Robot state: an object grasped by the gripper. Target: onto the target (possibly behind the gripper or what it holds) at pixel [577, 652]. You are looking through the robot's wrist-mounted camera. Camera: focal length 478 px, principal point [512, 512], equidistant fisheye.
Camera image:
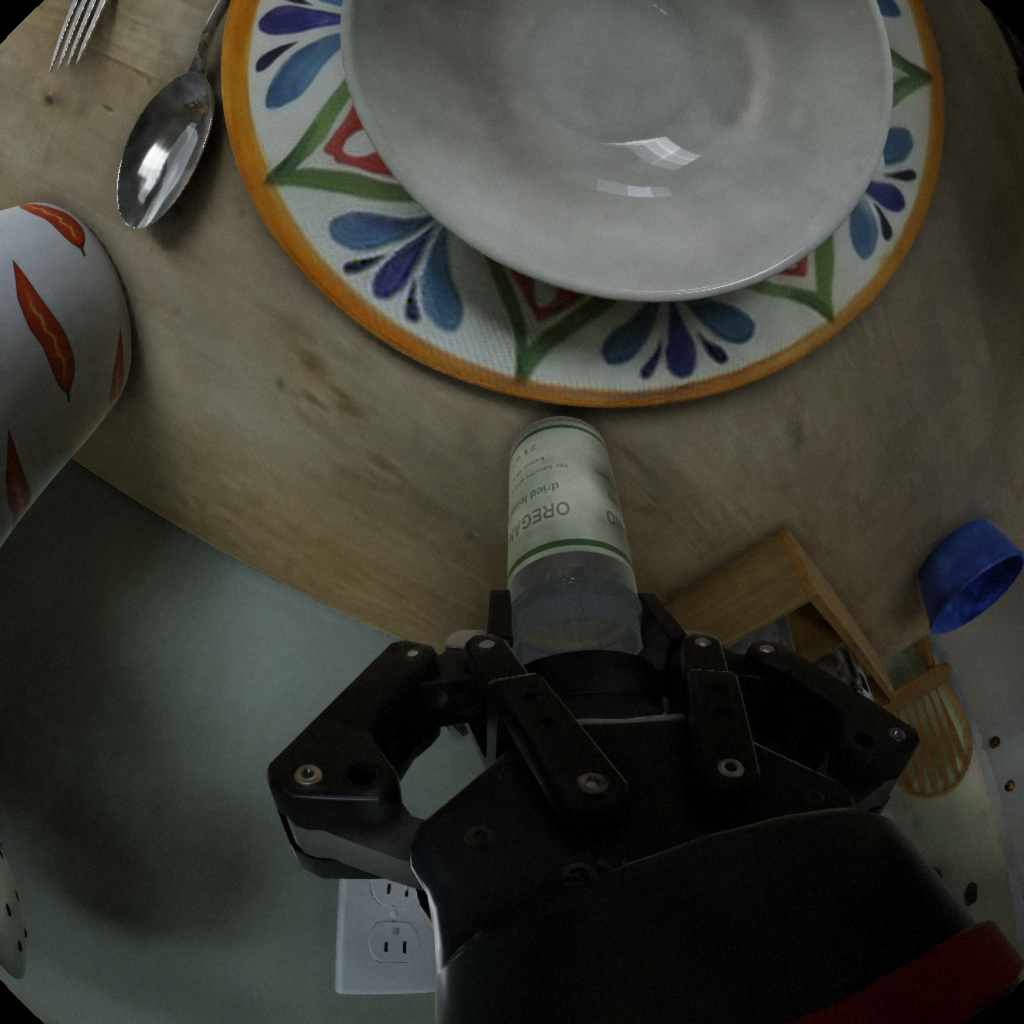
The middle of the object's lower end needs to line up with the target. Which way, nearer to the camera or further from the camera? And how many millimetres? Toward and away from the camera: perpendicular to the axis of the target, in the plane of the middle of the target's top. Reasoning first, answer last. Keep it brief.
Leading end at [580, 687], target at [577, 652]
Gap along the axis ≈ 11.7 mm
Pushed straight on, it lands at [578, 656]
Its miss has a component of 4.2 px further from the camera
Scale that way ≈ 1.43 px/mm
Offset = 4.2 / 1.43 = 2.9 mm
Answer: 2.9 mm nearer

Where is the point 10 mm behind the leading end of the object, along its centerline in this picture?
[583, 715]

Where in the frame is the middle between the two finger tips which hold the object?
[569, 614]

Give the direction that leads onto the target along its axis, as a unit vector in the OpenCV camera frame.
[0.00, -0.69, 0.72]

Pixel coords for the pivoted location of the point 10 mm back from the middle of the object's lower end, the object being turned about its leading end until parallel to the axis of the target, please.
[583, 715]

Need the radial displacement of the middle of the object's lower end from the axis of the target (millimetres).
3.0
